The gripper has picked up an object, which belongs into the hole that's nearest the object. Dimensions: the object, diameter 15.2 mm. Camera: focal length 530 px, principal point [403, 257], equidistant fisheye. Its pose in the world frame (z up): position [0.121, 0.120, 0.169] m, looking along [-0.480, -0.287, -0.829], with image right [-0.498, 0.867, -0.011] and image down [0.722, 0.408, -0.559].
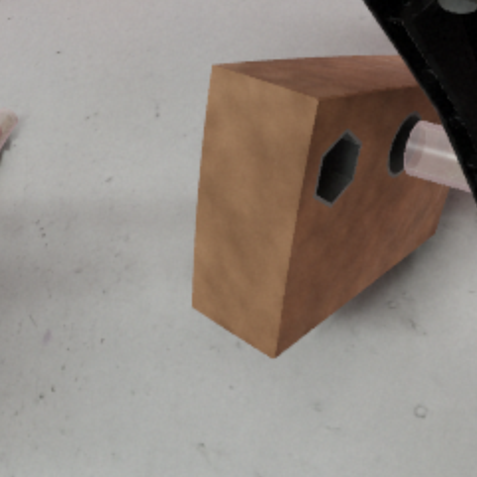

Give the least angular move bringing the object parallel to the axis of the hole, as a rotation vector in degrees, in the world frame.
[-4, 0, -4]
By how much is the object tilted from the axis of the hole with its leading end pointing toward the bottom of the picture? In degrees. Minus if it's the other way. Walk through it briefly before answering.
Leading end at [415, 147]
10 mm back along its center line: [449, 157]
If it were straight, that would be at [448, 160]
The difference has a component of 3.9 px toward the top of the picture
At about 3.74 px/mm, that's 3.9 / 3.74 = 1.0 mm
Its back end leans asin(1.0 / 10) = 6° that way, so its leading end points toward the bottom of the picture
So: 6
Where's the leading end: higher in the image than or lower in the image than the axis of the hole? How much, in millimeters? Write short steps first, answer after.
Leading end at [415, 147], hole at [405, 144]
Gap along the axis ≈ 3.1 mm
Pushed straight in, it lands at [405, 143]
Its miss has a component of 1.1 px toward the top of the picture
Scale that way ≈ 3.64 px/mm
Offset = 1.1 / 3.64 = 0.3 mm
So: 0.3 mm higher
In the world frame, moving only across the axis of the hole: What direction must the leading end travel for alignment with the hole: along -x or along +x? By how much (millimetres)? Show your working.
Move toward the bottom of the picture ≈ 0.3 mm, along [0.74, 0.00, -0.67]
Move to the far side ≈ -0.2 mm, along [-0.67, 0.00, -0.74]
x: 0.3 × 0.74 + -0.2 × -0.67 = 0.4 mm
So: 0.4 mm +x
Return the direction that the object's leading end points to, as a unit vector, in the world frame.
[0.08, -0.99, -0.07]
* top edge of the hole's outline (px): [416, 115]
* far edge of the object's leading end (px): [424, 151]
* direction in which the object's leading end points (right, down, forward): [-0.90, -0.31, 0.31]
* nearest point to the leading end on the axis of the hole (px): [415, 148]
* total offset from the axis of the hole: 0.4 mm
